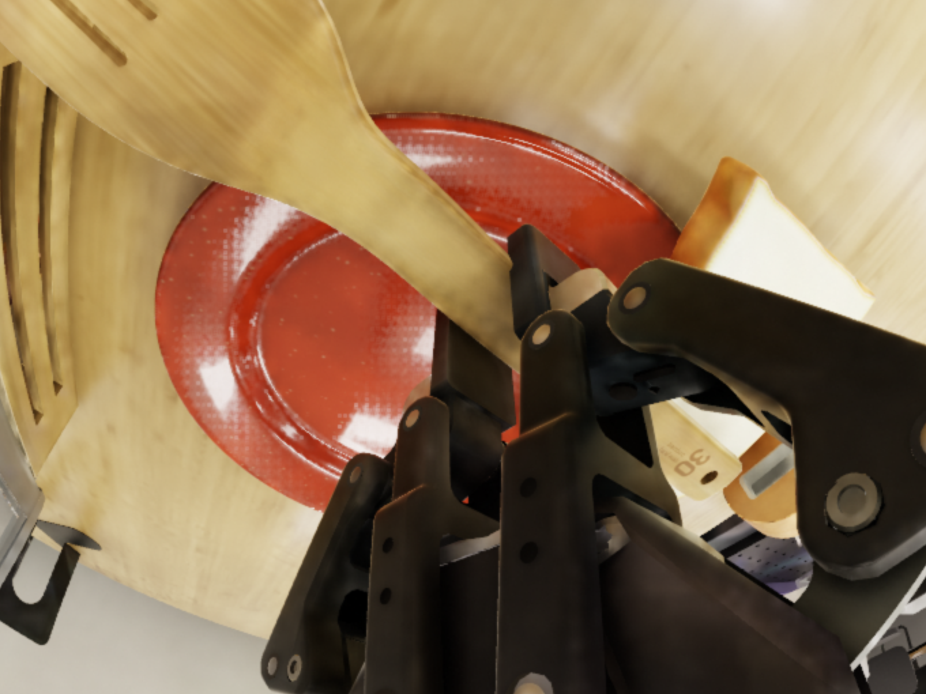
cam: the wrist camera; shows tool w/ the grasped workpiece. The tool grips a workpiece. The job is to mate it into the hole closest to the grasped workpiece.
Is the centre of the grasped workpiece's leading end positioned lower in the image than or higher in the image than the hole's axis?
Lower

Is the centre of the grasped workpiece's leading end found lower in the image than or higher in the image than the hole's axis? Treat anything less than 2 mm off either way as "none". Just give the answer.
Lower

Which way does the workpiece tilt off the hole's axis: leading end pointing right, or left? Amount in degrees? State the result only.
0 degrees

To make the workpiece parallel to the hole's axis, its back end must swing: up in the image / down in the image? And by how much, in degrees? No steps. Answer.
Up, 1 degree
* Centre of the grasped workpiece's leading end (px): [720, 482]
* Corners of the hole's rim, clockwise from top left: [741, 478], [788, 439], [802, 458], [753, 497]
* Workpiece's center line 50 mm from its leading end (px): [666, 437]
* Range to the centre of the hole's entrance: 25.6 cm
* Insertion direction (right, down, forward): [0.68, 0.60, 0.42]
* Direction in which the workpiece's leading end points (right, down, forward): [0.68, 0.59, 0.44]
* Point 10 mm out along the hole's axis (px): [765, 461]
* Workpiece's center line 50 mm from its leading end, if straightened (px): [665, 435]
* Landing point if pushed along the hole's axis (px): [749, 506]
